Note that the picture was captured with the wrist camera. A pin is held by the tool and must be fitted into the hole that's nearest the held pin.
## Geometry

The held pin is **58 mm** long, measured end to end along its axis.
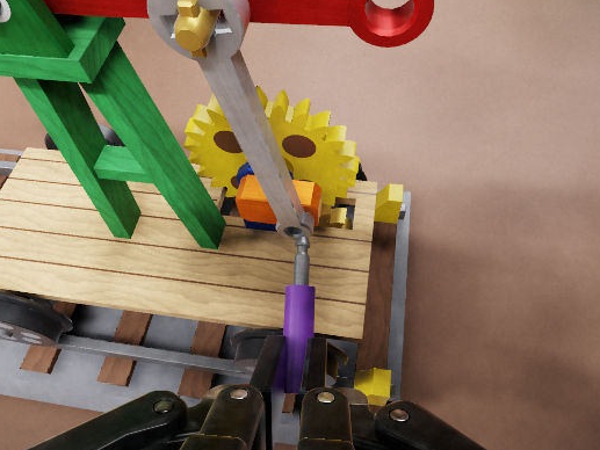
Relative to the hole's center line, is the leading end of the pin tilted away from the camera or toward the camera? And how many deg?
11° toward

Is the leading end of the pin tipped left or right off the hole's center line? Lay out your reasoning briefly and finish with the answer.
Leading end at (303, 237)
50 mm back along its center line: (297, 370)
If it were straight, that would be at (279, 365)
The difference has a component of 18.8 px right
At about 2.85 px/mm, that's 18.8 / 2.85 = 6.6 mm
Its back end leans asin(6.6 / 50) = 8° that way, so its leading end points left
=> left
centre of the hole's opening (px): (293, 231)
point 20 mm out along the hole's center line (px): (284, 277)
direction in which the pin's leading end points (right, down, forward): [0.04, -0.95, 0.31]
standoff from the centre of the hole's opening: 2.1 mm
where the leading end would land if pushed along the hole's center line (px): (303, 233)
